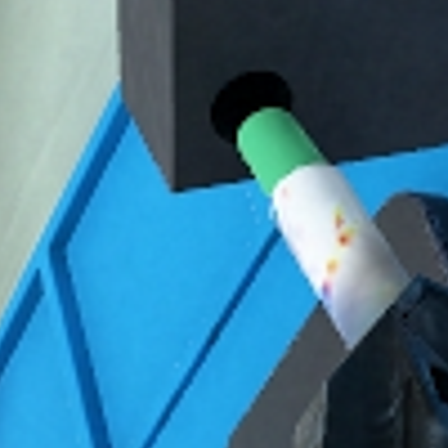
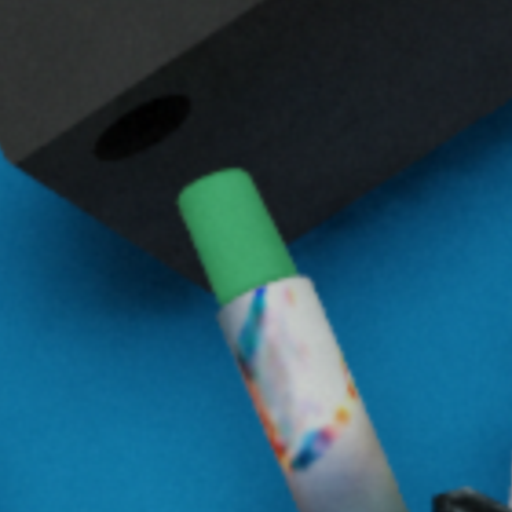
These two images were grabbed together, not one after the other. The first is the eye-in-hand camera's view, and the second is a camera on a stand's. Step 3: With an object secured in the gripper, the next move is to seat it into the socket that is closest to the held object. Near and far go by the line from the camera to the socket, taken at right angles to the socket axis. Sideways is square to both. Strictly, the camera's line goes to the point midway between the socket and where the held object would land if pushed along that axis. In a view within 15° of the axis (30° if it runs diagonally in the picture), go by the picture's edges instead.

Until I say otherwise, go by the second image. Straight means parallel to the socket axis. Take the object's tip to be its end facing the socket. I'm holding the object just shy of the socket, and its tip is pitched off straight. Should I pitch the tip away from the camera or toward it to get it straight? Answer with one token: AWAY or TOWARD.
AWAY
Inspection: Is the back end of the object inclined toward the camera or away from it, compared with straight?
The back end is inclined 5° away from the camera.
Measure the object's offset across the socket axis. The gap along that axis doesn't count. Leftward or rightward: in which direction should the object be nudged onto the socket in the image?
Leftward
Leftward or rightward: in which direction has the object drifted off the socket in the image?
Rightward
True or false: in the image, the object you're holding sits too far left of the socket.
False
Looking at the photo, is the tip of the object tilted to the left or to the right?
To the right.
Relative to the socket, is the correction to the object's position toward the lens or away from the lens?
Away from the lens
